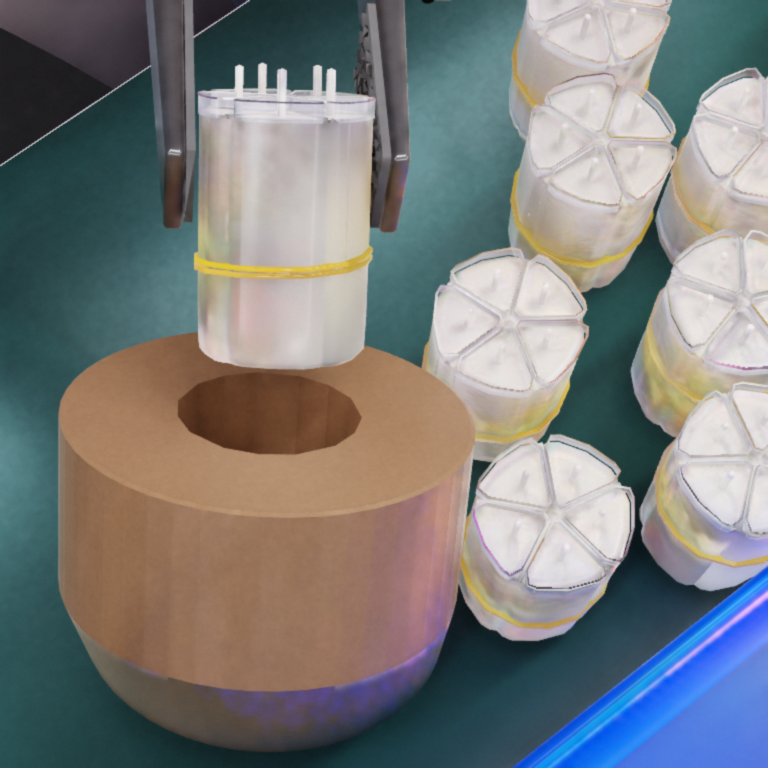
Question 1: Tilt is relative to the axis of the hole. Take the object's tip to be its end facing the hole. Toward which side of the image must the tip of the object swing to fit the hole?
Left
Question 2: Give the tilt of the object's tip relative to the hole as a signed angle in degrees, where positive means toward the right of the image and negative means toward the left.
+2°
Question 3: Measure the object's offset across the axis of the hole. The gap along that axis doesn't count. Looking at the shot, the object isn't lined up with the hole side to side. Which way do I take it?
Left
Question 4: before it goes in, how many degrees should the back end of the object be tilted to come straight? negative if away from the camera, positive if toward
+12°
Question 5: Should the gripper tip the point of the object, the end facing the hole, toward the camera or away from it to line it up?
Away from it
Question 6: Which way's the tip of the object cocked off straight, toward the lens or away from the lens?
Toward
